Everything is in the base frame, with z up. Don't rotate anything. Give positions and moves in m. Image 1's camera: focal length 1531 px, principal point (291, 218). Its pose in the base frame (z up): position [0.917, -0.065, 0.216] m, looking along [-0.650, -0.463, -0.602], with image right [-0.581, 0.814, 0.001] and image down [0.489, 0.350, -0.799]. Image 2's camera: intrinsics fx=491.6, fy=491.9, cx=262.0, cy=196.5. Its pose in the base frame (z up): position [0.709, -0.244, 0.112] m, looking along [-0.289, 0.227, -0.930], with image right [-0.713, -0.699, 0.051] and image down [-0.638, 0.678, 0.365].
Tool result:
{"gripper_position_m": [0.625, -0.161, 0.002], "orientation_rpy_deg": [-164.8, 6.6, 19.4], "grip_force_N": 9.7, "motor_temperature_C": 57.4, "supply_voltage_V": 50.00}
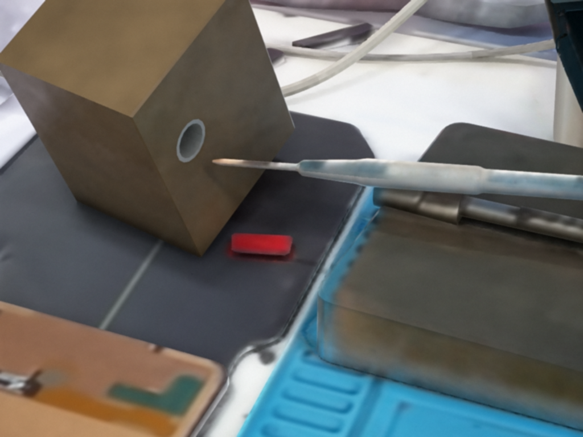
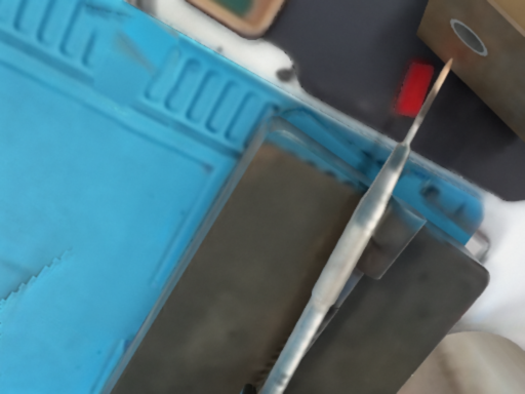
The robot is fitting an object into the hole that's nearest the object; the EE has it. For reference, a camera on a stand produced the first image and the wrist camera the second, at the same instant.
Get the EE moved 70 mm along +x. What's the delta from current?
[0.070, 0.000, 0.000]

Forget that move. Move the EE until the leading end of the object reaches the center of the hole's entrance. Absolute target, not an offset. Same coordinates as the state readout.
[0.629, -0.165, 0.009]
